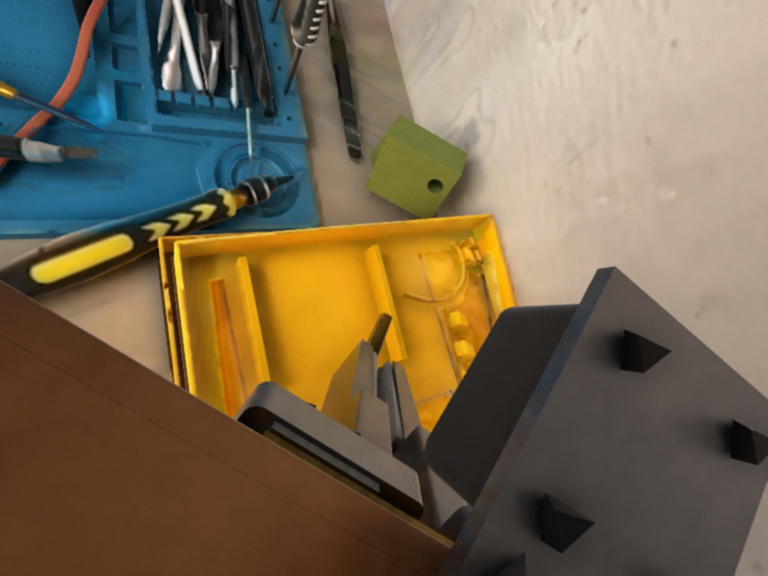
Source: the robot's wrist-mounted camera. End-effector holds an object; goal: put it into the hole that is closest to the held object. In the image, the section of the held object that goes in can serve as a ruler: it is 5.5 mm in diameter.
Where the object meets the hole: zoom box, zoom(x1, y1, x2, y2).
zoom(260, 130, 520, 390)
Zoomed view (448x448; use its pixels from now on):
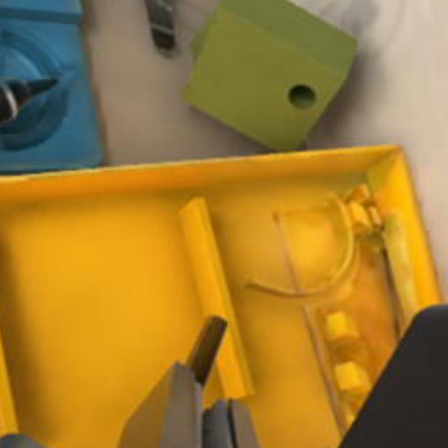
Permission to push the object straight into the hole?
No. Tilt the object's tail end 2° right and 14° towards the camera, pivoting on its leading end. Shift the object 5.7 mm away from the camera. Then push it straight in.
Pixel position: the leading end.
x=218, y=319
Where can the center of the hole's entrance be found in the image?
x=302, y=97
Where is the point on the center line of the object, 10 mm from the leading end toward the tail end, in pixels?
x=200, y=362
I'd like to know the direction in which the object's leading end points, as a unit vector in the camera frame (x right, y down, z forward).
[0.37, -0.83, 0.42]
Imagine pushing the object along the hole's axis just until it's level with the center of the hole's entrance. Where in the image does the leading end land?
x=306, y=81
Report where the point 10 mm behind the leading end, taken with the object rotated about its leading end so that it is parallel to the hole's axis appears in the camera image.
x=204, y=358
